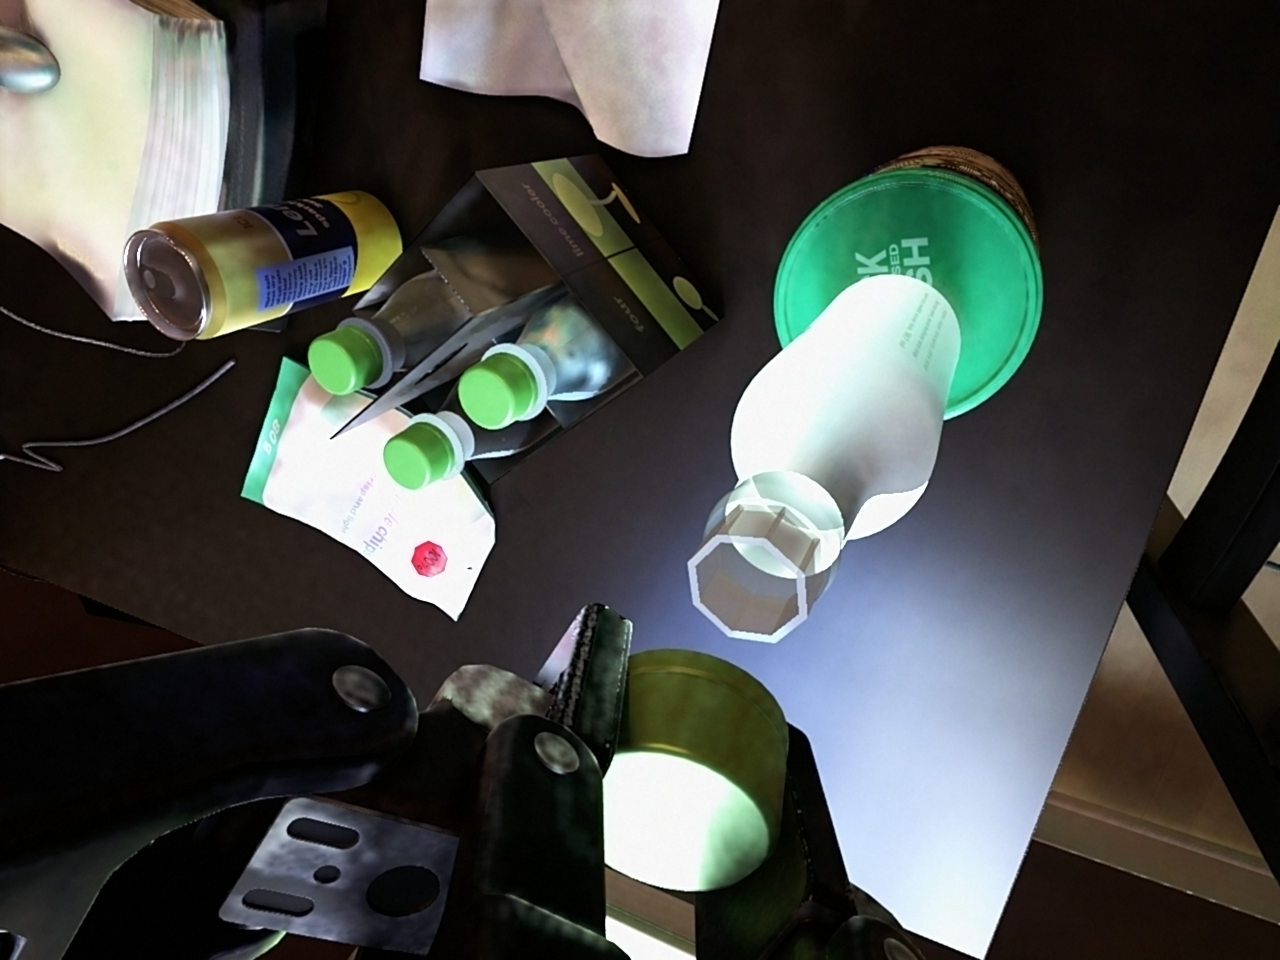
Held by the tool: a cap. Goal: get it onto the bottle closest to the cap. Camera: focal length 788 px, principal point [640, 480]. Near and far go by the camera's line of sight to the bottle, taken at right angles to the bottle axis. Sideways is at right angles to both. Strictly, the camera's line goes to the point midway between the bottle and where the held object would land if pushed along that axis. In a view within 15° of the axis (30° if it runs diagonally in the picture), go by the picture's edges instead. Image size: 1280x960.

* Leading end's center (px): [687, 723]
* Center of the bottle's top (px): [746, 589]
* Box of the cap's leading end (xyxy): [591, 648, 788, 791]
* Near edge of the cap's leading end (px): [724, 658]
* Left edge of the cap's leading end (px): [595, 685]
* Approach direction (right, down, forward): [0.41, -0.41, 0.81]
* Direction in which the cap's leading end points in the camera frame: [0.22, -0.50, 0.84]
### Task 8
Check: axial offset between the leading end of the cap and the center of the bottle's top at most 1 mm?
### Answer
No
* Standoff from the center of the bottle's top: 33.4 mm
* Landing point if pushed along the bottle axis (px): [757, 594]
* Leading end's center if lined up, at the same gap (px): [672, 716]
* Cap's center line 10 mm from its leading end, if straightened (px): [658, 776]
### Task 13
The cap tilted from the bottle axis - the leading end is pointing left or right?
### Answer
Left
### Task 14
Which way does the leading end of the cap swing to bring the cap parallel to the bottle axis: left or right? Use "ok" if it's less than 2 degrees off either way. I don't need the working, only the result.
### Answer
Right
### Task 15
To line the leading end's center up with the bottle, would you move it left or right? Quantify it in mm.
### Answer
2.2 mm left
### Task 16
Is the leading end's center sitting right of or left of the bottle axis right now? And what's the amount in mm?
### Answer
2.2 mm right
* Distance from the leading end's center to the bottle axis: 2.2 mm
